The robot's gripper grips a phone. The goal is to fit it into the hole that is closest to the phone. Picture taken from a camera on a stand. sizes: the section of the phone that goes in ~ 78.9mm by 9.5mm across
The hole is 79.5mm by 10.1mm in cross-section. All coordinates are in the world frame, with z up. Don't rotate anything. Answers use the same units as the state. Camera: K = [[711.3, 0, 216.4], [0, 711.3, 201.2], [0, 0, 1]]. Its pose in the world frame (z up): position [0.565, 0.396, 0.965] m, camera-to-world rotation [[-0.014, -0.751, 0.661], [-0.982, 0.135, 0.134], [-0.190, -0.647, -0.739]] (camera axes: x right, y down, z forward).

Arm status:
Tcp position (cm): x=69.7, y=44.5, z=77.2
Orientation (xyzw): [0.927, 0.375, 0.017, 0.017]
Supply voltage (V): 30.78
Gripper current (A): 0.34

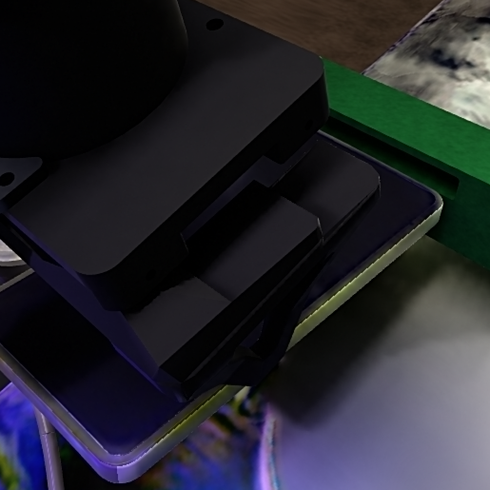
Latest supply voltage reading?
30.78 V
